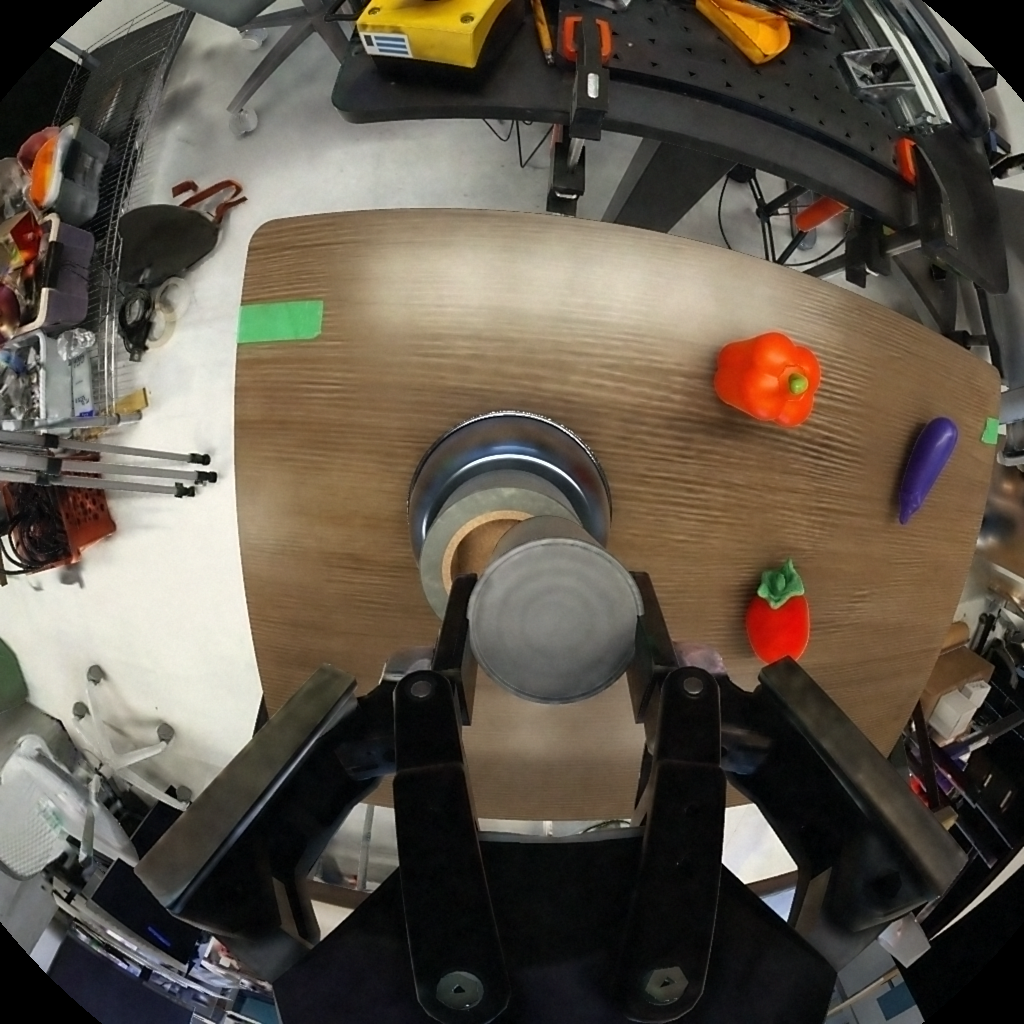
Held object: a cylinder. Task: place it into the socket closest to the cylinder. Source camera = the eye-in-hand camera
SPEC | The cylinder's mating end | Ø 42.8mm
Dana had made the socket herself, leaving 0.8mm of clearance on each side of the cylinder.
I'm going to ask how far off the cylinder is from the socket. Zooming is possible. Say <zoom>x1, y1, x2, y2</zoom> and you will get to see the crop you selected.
<zoom>370, 430, 720, 780</zoom>
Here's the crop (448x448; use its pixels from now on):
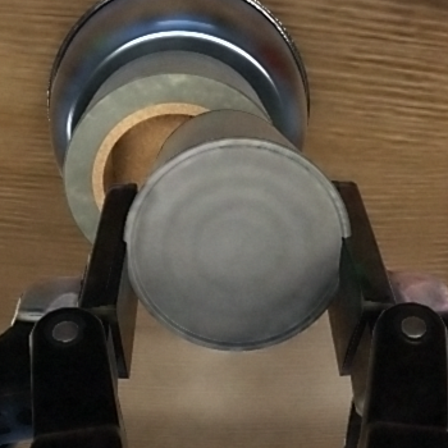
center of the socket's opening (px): [175, 183]
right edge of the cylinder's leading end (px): [298, 174]
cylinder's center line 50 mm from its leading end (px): [234, 230]
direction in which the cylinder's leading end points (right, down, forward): [0.04, -0.07, 1.00]
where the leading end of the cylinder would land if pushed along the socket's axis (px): [224, 173]
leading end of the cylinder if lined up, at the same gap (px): [175, 192]
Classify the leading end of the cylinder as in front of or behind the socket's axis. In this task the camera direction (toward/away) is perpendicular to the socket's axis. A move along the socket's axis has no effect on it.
in front
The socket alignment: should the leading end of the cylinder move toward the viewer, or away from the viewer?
away
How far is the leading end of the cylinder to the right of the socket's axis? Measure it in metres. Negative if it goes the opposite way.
0.015
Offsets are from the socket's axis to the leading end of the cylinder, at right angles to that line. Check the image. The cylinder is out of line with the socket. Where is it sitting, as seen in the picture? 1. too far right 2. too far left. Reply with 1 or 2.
1
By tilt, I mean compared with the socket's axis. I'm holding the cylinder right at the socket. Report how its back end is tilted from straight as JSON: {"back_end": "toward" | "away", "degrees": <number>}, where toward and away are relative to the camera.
{"back_end": "toward", "degrees": 10}
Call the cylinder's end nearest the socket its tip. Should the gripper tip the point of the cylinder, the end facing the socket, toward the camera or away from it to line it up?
Toward the camera
